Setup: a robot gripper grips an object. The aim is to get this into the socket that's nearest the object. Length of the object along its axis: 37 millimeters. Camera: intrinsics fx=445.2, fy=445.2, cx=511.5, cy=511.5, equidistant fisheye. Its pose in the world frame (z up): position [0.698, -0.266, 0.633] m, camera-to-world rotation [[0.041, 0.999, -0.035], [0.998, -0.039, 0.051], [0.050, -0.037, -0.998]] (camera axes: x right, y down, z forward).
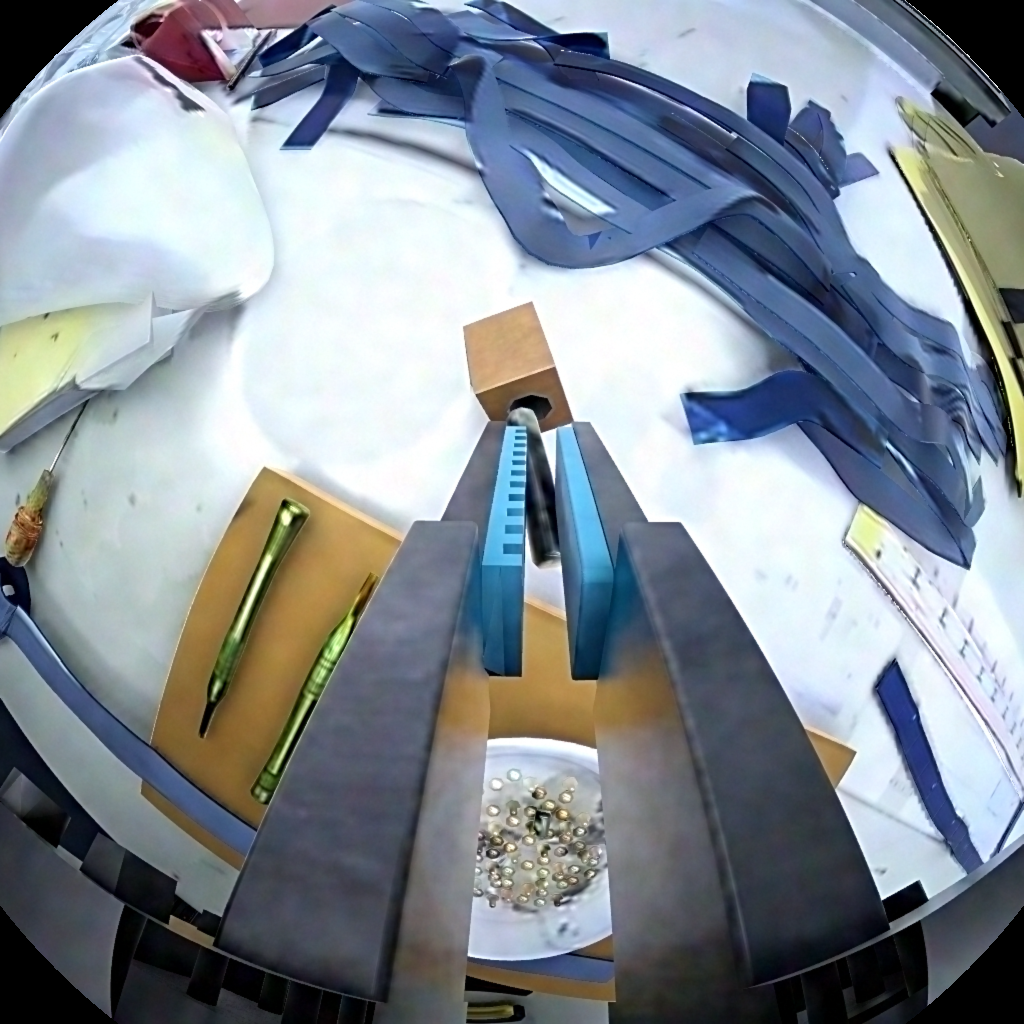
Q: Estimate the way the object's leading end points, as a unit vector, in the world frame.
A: [-0.89, -0.09, -0.45]

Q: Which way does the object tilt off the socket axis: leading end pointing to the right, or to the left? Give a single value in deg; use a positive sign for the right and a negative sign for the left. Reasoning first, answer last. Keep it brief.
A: Leading end at (520, 415)
30 mm back along its center line: (544, 529)
If it were straight, that would be at (547, 529)
The difference has a component of 2.7 px to the left
At about 5.09 px/mm, that's 2.7 / 5.09 = 0.5 mm
Its back end leans asin(0.5 / 30) = 1° that way, so its leading end points to the right
Answer: 1

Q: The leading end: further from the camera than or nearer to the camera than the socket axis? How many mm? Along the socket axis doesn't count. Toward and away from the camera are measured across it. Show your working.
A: Leading end at (520, 415), socket at (529, 409)
Gap along the axis ≈ 2.7 mm
Pushed straight in, it lands at (518, 406)
Its miss has a component of 5.7 px nearer to the camera
Scale that way ≈ 2.76 px/mm
Offset = 5.7 / 2.76 = 2.1 mm
Answer: 2.1 mm nearer

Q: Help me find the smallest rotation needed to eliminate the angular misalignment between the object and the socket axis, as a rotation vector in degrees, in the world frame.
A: [0, 0, 1]

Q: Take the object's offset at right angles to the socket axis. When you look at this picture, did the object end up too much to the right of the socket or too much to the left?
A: left

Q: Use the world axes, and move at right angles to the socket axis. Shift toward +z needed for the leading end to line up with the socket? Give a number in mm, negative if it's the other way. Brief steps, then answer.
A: Move to the right ≈ 2.5 mm, along [-0.19, 0.97, 0.14]
Move further from the camera ≈ 2.0 mm, along [0.43, 0.21, -0.88]
z: 2.5 × 0.14 + 2.0 × -0.88 = -1.4 mm
Answer: -1.4

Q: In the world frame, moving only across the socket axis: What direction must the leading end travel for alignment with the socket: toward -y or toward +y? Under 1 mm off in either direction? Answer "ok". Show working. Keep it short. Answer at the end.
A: Move to the right ≈ 2.5 mm, along [-0.19, 0.97, 0.14]
Move further from the camera ≈ 2.0 mm, along [0.43, 0.21, -0.88]
y: 2.5 × 0.97 + 2.0 × 0.21 = 2.8 mm
Answer: +y

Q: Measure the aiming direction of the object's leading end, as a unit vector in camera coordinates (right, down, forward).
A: [-0.15, -0.87, 0.48]

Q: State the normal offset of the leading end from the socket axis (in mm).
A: 3.2
